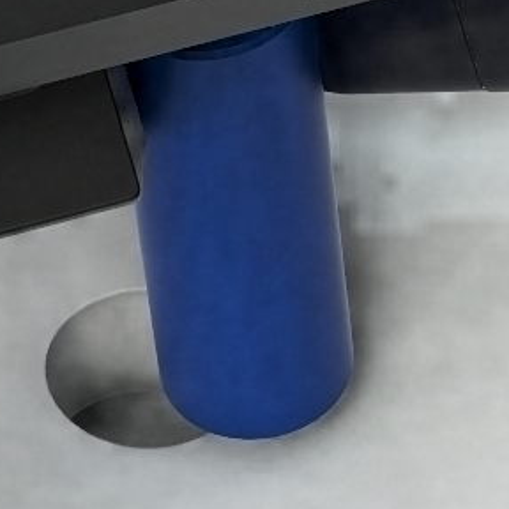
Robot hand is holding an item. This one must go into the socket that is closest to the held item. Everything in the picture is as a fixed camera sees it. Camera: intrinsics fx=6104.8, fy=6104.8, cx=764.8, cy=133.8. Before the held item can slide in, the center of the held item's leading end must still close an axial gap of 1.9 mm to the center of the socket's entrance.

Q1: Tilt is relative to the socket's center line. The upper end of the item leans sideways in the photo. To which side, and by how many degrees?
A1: Left, 6°
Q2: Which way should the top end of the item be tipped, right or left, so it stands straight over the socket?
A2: It should be tipped right.
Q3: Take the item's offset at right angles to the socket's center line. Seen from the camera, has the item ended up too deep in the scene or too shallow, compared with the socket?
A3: Too shallow
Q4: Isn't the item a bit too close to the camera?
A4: Yes
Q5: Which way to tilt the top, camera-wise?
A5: Away from the camera.
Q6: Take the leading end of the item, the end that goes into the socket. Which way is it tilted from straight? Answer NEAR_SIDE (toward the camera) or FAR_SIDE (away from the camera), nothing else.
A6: FAR_SIDE
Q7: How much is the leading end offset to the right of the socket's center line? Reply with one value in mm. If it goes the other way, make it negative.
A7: 8.9
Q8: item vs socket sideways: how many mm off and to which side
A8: 8.9 mm, right
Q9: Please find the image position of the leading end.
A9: [256, 365]
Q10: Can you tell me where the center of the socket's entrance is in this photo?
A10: [148, 366]
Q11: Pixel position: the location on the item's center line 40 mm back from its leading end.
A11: [215, 52]
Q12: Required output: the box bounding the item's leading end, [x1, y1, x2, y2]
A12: [160, 288, 353, 443]
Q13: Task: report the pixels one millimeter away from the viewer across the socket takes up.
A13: 9.3
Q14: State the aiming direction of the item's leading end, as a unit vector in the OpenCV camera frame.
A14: [0.02, 0.64, 0.77]
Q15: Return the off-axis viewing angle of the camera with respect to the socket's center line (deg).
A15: 39°
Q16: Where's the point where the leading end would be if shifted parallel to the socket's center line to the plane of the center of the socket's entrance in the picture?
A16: [256, 379]
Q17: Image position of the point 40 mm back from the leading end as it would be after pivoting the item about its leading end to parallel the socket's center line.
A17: [269, 39]
